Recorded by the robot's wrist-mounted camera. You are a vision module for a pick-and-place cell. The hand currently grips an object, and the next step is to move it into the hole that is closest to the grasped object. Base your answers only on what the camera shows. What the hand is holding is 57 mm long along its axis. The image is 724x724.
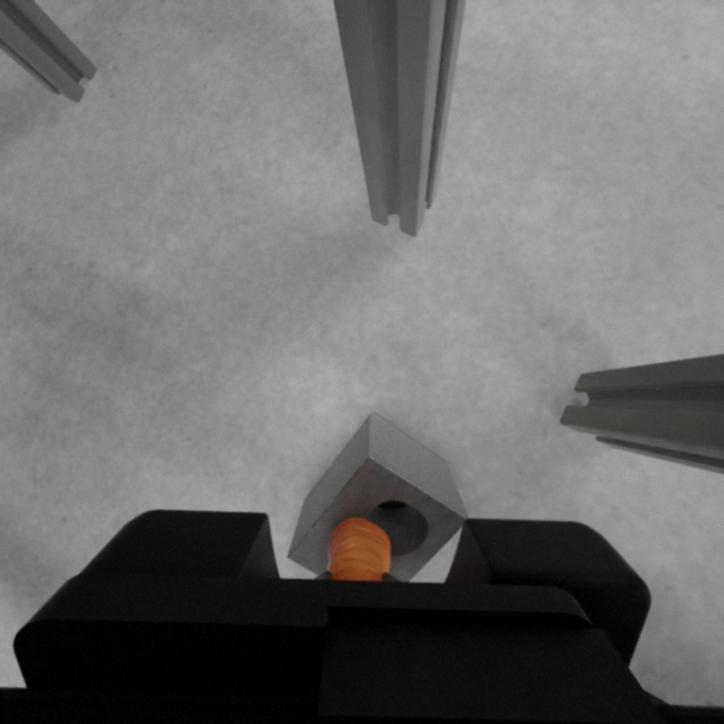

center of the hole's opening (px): (394, 529)
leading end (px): (358, 544)
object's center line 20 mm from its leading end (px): (356, 577)
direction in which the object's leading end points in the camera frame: [0.02, -0.18, 0.98]
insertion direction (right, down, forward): [0.03, -0.27, 0.96]

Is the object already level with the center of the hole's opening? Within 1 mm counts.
yes
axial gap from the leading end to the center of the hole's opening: 0.9 mm
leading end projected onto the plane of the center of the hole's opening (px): (358, 542)
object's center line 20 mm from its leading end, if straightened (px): (355, 580)

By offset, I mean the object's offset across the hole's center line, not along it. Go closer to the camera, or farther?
Closer.

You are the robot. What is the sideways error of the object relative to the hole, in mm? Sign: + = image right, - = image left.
-18.1 mm

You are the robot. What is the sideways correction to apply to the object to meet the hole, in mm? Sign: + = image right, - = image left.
+18.1 mm

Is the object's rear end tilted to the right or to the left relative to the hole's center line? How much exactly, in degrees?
right, 1 degree

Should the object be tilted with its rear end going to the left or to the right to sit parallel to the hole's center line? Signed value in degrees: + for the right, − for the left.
-1

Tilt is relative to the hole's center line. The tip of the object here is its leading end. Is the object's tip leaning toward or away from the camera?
It's leaning away from the camera.

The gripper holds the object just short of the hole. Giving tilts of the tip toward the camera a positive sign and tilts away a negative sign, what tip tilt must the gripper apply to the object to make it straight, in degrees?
+5°
